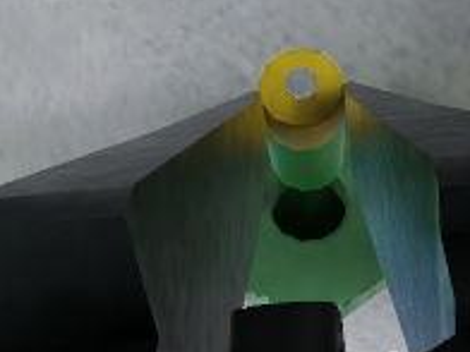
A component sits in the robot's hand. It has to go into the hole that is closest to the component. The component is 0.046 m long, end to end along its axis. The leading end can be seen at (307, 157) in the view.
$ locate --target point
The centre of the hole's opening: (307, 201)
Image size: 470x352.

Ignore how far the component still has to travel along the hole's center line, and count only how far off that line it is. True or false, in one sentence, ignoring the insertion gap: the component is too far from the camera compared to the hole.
True, it is too far from the camera.
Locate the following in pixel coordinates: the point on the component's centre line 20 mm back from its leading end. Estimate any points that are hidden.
(304, 129)
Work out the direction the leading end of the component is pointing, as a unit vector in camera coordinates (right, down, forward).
[-0.05, 0.32, 0.95]
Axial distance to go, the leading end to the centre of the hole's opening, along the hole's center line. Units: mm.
Can't tell exactly from nearly end-on: probably 0 to 23 mm. A side view would settle it.
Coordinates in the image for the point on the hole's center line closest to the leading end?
(306, 187)
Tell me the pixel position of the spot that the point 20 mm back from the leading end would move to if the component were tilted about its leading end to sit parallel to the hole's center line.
(305, 130)
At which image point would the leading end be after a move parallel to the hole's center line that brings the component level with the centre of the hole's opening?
(308, 173)
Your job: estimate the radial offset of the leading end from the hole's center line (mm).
7.2 mm
